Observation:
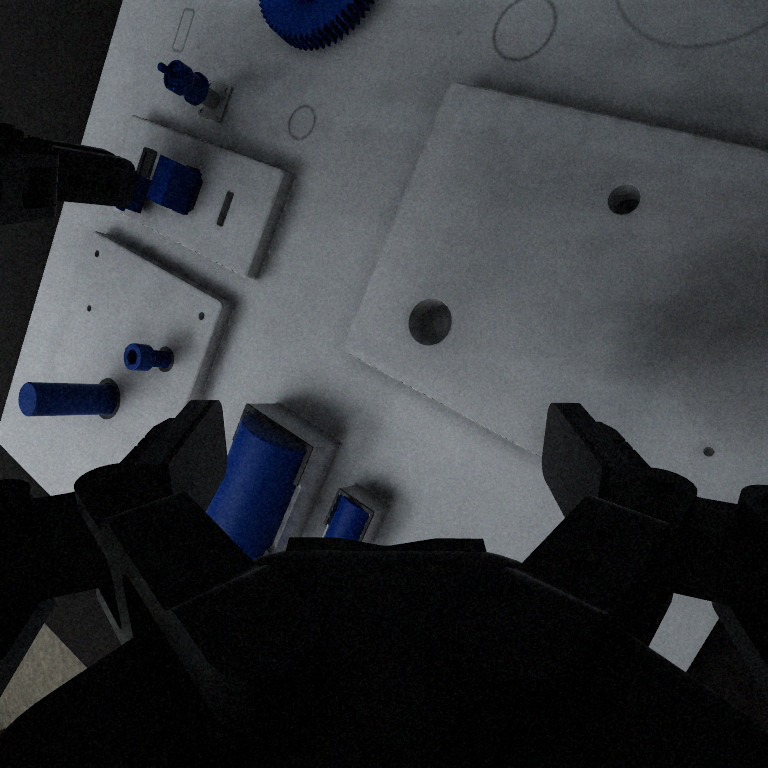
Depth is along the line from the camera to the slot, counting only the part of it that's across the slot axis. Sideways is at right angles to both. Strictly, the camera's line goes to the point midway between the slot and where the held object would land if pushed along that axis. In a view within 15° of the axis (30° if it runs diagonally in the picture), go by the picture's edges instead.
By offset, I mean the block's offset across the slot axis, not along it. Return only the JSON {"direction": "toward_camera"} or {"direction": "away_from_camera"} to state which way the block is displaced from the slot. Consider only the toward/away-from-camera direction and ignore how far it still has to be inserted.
{"direction": "toward_camera"}

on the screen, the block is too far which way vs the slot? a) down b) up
a

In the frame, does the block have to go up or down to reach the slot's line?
It has to go up in the frame.
